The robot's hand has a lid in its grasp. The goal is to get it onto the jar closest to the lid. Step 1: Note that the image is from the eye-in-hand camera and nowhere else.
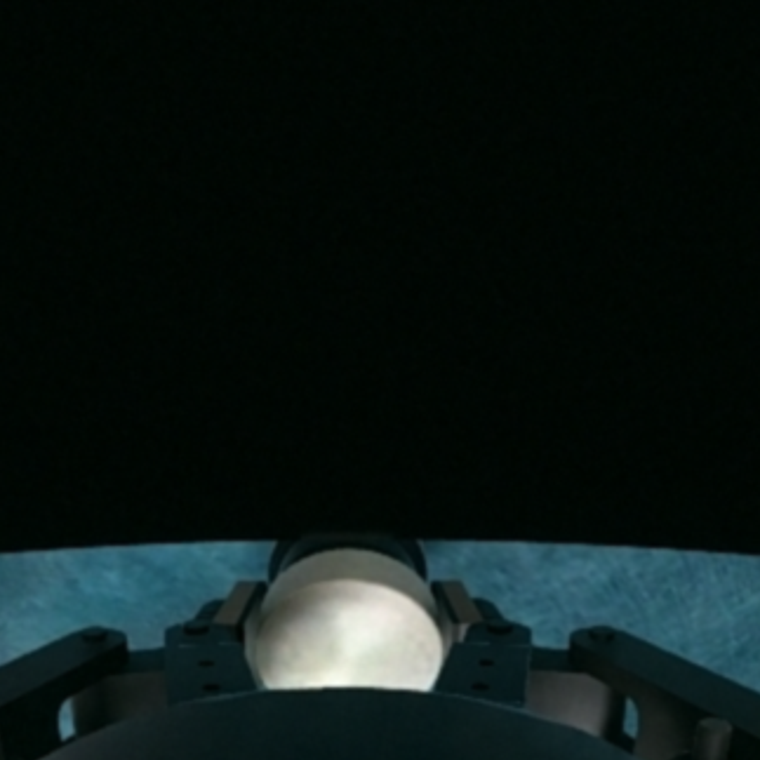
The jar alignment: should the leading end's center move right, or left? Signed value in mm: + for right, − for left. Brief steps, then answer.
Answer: Leading end at (349, 623), jar at (346, 608)
Gap along the axis ≈ 8.8 mm
Pushed straight on, it lands at (349, 601)
Its miss has a component of 2.4 px right
Scale that way ≈ 4.26 px/mm
Offset = 2.4 / 4.26 = 0.6 mm
Final answer: -0.6

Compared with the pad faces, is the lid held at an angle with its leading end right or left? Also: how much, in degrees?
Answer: 0°
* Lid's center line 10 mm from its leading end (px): (349, 651)
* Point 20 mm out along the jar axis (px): (345, 661)
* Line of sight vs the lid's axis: 37°
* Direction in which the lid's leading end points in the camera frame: [-0.02, -0.44, 0.90]
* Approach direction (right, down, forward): [-0.01, -0.42, 0.91]
